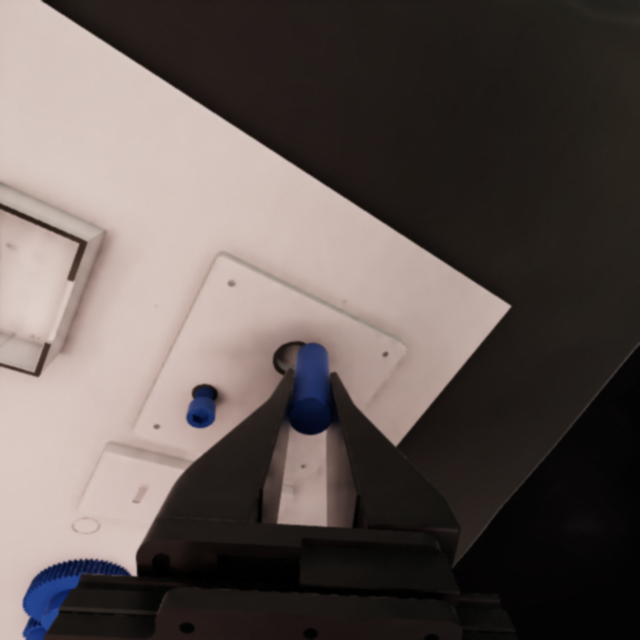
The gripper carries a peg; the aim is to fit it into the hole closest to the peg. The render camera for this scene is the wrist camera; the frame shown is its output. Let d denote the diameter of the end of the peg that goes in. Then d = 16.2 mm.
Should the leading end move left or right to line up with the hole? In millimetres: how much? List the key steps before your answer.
Leading end at [312, 357], hole at [293, 359]
Gap along the axis ≈ 7.1 mm
Pushed straight in, it lands at [310, 349]
Its miss has a component of 18.3 px right
Scale that way ≈ 1.93 px/mm
Offset = 18.3 / 1.93 = 9.5 mm
So: 9.5 mm left

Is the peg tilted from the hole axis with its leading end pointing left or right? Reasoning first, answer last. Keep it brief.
Leading end at [312, 357]
50 mm back along its center line: [310, 418]
If it were straight, that would be at [335, 428]
The difference has a component of 21.4 px left
At about 2.72 px/mm, that's 21.4 / 2.72 = 7.9 mm
Its tail end leans asin(7.9 / 50) = 9° that way, so its leading end points right
So: right

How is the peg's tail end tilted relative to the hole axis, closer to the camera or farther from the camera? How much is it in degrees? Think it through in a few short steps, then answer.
Leading end at [312, 357]
50 mm back along its center line: [310, 418]
If it were straight, that would be at [335, 428]
The difference has a component of 15.1 px closer to the camera
At about 2.01 px/mm, that's 15.1 / 2.01 = 7.5 mm
Its tail end leans asin(7.5 / 50) = 9° that way, so its leading end points farther from the camera
So: 9 deg closer

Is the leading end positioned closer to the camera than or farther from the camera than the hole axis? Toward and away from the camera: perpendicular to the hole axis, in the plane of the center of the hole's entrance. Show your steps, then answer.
Leading end at [312, 357], hole at [293, 359]
Gap along the axis ≈ 7.1 mm
Pushed straight in, it lands at [310, 349]
Its miss has a component of 4.8 px closer to the camera
Scale that way ≈ 1.62 px/mm
Offset = 4.8 / 1.62 = 3.0 mm
So: closer
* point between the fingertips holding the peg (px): [313, 383]
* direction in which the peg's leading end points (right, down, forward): [-0.01, -0.34, 0.94]
